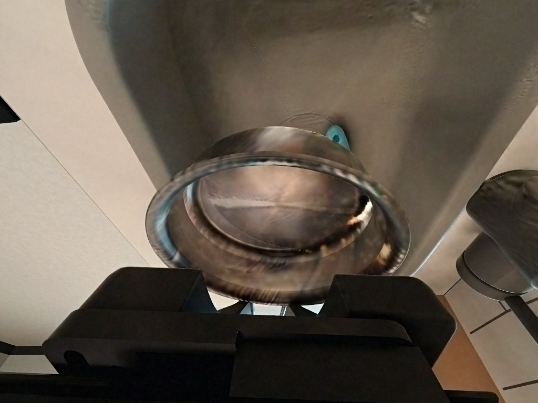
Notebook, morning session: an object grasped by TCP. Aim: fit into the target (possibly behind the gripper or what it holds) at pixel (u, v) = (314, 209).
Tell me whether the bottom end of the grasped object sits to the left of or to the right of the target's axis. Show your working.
Leading end at [276, 205], target at [314, 209]
Gap along the axis ≈ 16.4 mm
Pushed straight in, it lands at [276, 184]
Its miss has a component of 35.6 px to the left
Scale that way ≈ 1.73 px/mm
Offset = 35.6 / 1.73 = 20.6 mm
So: Left

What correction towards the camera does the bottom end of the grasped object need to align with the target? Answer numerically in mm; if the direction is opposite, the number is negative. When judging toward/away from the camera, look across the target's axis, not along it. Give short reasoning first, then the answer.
Leading end at [276, 205], target at [314, 209]
Gap along the axis ≈ 16.4 mm
Pushed straight in, it lands at [276, 184]
Its miss has a component of 29.2 px nearer to the camera
Scale that way ≈ 1.26 px/mm
Offset = 29.2 / 1.26 = 23.2 mm
So: -23.2

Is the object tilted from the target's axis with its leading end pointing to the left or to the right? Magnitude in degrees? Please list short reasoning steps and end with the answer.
Leading end at [276, 205]
30 mm back along its center line: [271, 258]
If it were straight, that would be at [277, 257]
The difference has a component of 5.8 px to the left
At about 2.47 px/mm, that's 5.8 / 2.47 = 2.3 mm
Its back end leans asin(2.3 / 30) = 4° that way, so its leading end points to the right
So: 4 degrees right

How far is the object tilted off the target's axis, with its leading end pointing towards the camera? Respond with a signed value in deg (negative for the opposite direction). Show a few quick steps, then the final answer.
If it were straight, the object would be seen about 44° from end-on
It's seen about 46° from end-on
Its back end leans 46 - 44 = 2° further from the camera, so its leading end points nearer to the camera
So: 2
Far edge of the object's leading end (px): [286, 251]
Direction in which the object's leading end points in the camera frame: [0.09, -0.70, 0.71]
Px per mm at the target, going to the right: 1.7
